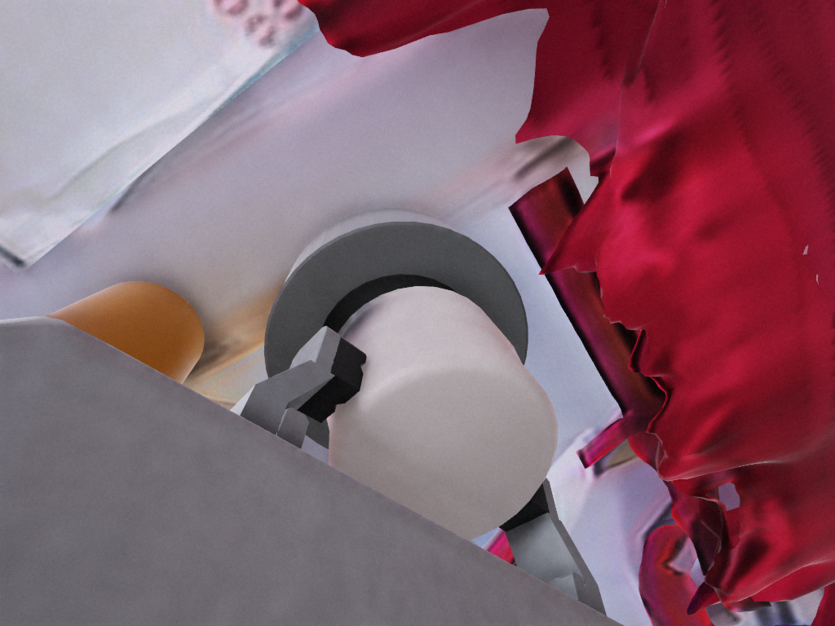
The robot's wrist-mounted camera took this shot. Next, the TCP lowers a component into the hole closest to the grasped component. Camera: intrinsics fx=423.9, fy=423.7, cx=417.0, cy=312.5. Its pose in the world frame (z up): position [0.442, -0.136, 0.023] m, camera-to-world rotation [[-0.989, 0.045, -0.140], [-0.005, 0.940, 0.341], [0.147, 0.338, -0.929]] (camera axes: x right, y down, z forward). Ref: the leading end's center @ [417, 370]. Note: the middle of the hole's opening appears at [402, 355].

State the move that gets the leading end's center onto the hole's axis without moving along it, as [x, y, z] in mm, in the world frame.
[4.0, 2.1, 0.0]
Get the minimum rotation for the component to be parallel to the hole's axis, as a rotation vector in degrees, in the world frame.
[2, 1, 0]
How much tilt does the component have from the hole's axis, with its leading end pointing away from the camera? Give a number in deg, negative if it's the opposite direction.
-2.1
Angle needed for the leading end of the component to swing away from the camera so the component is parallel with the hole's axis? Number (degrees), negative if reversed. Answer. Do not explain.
2.1
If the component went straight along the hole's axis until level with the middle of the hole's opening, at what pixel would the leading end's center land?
[411, 350]
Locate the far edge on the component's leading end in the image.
[436, 438]
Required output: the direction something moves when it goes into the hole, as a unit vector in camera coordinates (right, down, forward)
[-0.15, -0.34, 0.93]
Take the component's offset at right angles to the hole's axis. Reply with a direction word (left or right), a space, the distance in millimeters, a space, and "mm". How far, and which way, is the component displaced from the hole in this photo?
right 4.4 mm
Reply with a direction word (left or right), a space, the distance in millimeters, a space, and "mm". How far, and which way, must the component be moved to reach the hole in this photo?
left 4.4 mm
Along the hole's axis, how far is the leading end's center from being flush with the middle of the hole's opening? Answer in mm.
19.2 mm
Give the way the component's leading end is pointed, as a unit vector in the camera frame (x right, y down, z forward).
[-0.17, -0.37, 0.91]
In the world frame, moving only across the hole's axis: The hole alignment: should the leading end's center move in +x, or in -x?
+x
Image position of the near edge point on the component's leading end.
[394, 289]
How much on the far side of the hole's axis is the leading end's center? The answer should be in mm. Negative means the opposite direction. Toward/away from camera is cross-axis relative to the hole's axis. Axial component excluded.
-1.1
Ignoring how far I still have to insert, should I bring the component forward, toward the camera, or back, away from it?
I should bring it back.
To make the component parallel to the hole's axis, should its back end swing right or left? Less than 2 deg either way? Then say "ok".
ok
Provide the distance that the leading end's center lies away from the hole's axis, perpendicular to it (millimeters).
4.6
